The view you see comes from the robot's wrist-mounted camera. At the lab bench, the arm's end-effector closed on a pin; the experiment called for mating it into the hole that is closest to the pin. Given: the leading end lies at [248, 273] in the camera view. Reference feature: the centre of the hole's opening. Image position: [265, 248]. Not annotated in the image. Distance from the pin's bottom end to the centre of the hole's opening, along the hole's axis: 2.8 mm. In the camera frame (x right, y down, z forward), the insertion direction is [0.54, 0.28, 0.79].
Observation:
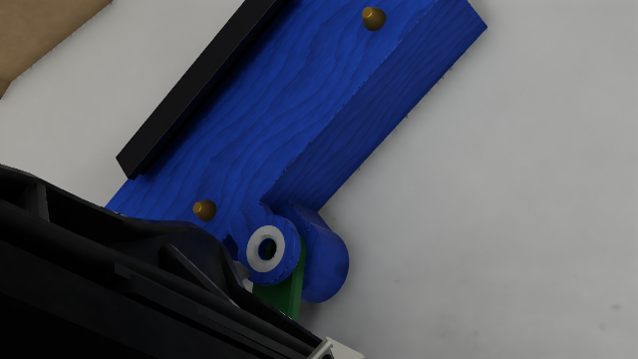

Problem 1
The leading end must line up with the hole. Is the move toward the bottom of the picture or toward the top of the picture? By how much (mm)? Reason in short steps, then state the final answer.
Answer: Leading end at [248, 273], hole at [265, 248]
Gap along the axis ≈ 2.8 mm
Pushed straight in, it lands at [253, 275]
Its miss has a component of 28.7 px toward the bottom of the picture
Scale that way ≈ 3.01 px/mm
Offset = 28.7 / 3.01 = 9.5 mm
Final answer: 9.5 mm up
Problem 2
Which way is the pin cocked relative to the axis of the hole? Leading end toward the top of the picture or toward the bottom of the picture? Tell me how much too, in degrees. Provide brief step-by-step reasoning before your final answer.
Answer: Leading end at [248, 273]
10 mm back along its center line: [229, 271]
If it were straight, that would be at [229, 268]
The difference has a component of 2.5 px toward the bottom of the picture
At about 3.16 px/mm, that's 2.5 / 3.16 = 0.8 mm
Its tail end leans asin(0.8 / 10) = 5° that way, so its leading end points toward the top of the picture
Final answer: 5 degrees up
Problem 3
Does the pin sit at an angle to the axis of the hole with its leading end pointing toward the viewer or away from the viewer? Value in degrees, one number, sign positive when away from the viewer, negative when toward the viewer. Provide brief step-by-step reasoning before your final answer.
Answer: Leading end at [248, 273]
10 mm back along its center line: [229, 271]
If it were straight, that would be at [229, 268]
The difference has a component of 1.4 px toward the viewer
At about 2.34 px/mm, that's 1.4 / 2.34 = 0.6 mm
Its tail end leans asin(0.6 / 10) = 3° that way, so its leading end points away from the viewer
Final answer: +3
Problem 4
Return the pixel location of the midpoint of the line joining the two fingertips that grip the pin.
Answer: [156, 247]
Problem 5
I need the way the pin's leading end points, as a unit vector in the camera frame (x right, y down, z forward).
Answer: [0.51, 0.19, 0.84]
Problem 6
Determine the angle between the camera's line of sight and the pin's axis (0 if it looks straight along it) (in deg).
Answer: 37
